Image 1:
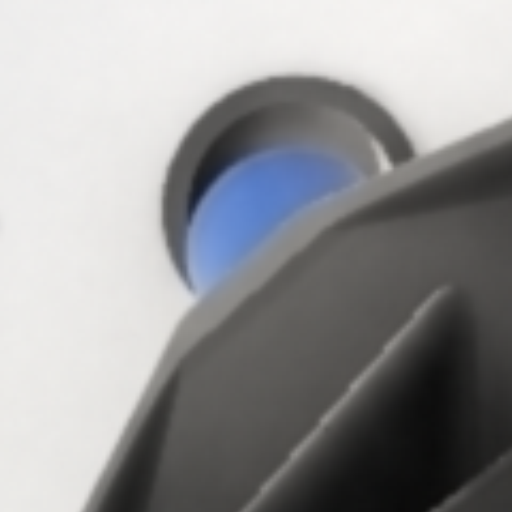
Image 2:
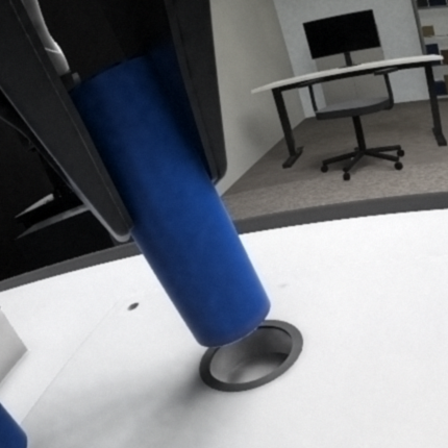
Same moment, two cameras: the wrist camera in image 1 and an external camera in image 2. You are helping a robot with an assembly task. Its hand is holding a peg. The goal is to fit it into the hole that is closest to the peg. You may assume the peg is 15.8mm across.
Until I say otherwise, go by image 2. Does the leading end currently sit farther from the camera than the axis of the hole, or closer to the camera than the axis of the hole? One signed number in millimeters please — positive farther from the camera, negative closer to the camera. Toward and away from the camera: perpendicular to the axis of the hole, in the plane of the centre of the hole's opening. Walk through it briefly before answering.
Image 2: leading end at (233, 320), hole at (249, 352)
Image 1: leading end at (288, 247), hole at (294, 209)
Let g be the gap along the axis, d the offset away from image 2's camera, and s the offset to the right in image 2
s ≈ -0.6 mm
In image 2 it looks 6.8 mm out along the axis: 0.82 g + 0.57 d = 6.8
In image 1 it looks -2.2 mm across the axis (right is positive): -1.0 d + 0.08 s = -2.2
Solving: g = 6.8 mm, d = 2.2 mm
Answer: +2.2
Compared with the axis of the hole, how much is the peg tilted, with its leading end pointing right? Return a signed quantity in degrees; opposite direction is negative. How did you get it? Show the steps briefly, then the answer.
Leading end at (233, 320)
30 mm back along its center line: (156, 179)
If it were straight, that would be at (174, 171)
The difference has a component of 20.0 px left
At about 6.26 px/mm, that's 20.0 / 6.26 = 3.2 mm
Its rear end leans asin(3.2 / 30) = 6° that way, so its leading end points right
Answer: +6
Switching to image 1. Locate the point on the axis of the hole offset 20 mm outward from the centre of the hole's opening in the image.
(335, 257)
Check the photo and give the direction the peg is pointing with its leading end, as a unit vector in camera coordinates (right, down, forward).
[-0.17, -0.35, 0.92]
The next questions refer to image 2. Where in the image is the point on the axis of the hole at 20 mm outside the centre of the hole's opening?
(213, 263)
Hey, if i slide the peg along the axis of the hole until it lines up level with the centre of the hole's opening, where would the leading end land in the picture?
(244, 348)
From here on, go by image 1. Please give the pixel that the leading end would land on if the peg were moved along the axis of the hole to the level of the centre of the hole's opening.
(277, 231)
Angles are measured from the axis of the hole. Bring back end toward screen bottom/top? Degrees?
Toward screen top, 6°
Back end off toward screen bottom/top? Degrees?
Toward screen bottom, 6°
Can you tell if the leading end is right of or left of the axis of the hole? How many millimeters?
1.4 mm left
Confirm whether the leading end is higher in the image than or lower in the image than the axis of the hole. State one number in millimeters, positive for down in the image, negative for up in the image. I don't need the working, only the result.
+1.7
